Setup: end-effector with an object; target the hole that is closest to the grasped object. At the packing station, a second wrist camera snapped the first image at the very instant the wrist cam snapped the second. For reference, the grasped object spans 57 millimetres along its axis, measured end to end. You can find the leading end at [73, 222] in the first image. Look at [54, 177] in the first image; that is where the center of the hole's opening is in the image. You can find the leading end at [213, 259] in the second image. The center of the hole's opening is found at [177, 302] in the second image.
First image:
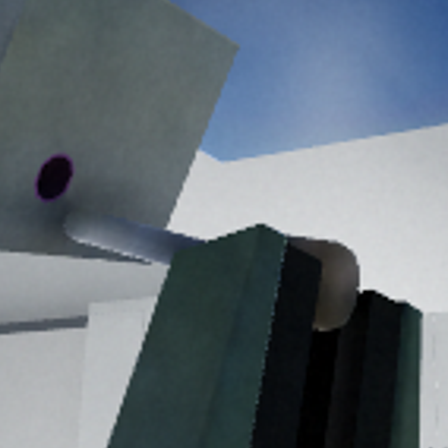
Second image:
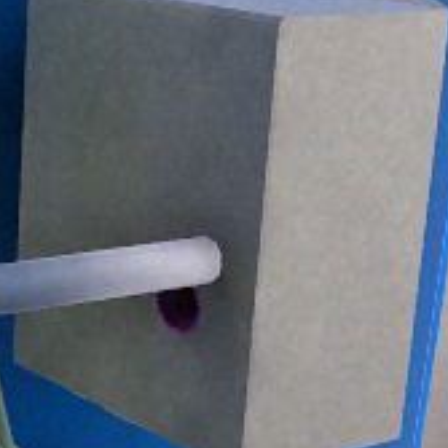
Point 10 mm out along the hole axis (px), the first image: [96, 198]
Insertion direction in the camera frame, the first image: [-0.85, -0.36, 0.39]
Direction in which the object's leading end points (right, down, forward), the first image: [-0.89, -0.15, 0.43]
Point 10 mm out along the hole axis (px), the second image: [118, 312]
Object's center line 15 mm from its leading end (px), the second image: [107, 272]
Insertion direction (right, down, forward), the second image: [0.83, -0.13, 0.55]
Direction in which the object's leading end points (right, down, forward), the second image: [0.92, -0.12, 0.36]
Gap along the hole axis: 1.0 mm
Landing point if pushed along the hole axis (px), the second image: [219, 258]
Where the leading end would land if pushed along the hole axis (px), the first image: [69, 220]

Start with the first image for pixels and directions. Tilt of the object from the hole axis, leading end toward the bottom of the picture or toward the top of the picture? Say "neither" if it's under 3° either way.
Down

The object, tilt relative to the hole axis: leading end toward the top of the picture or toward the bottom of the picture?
Down

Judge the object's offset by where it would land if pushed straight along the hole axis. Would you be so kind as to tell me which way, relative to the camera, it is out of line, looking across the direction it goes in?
Away from the camera

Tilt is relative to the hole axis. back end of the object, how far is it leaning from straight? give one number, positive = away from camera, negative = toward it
-4.8°

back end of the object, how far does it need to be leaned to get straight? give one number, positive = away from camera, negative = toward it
+4.8°

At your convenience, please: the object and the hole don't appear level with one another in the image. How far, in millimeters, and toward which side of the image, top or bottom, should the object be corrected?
Toward the top, 5.6 mm
